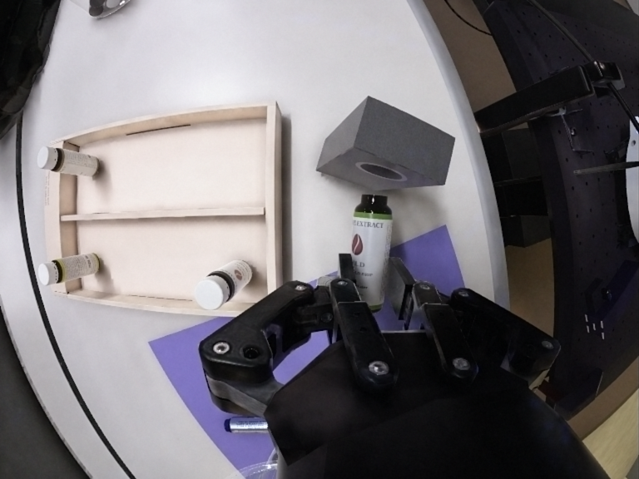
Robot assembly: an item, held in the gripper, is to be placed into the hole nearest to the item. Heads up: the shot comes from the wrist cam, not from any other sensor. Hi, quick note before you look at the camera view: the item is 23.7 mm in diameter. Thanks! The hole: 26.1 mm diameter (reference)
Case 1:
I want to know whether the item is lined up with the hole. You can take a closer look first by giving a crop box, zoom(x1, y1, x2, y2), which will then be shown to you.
zoom(230, 130, 470, 370)
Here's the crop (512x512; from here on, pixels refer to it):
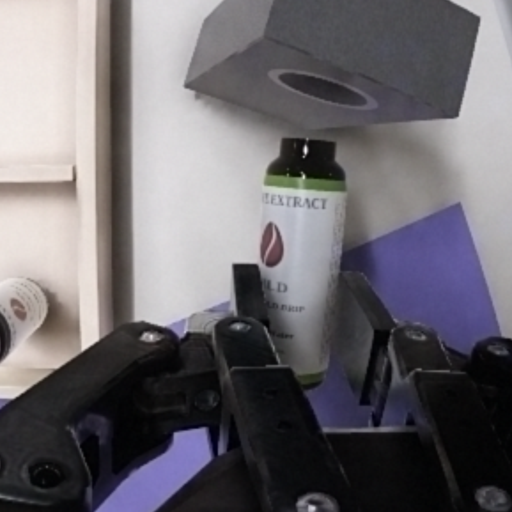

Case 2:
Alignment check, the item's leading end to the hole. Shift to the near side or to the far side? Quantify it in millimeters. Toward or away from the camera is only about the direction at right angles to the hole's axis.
Hard to tell from this view: probably between 3 mm to the near side and 7 mm to the far side. A closer look or another angle would help.

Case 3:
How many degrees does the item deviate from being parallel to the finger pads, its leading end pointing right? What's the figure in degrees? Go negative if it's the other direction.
0.7

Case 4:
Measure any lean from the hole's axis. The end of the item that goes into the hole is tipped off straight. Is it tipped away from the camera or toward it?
toward

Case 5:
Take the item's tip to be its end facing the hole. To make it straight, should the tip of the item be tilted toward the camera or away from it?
The tip should be tilted 4.7° away from the camera.

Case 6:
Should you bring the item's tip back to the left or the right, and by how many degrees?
The right, 12.4°

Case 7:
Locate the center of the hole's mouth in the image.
(322, 90)

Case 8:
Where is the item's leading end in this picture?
(308, 140)

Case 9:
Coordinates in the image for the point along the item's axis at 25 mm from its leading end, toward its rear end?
(301, 229)

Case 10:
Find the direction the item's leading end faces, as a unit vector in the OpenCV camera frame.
[0.07, -0.99, -0.12]

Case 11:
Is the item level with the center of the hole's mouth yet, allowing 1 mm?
no

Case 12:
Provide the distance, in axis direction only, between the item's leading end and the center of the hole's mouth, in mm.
15 mm

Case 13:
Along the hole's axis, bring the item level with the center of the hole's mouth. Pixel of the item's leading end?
(322, 90)

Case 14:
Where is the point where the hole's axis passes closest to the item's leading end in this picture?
(308, 140)

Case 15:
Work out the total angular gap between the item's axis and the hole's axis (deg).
13.3°
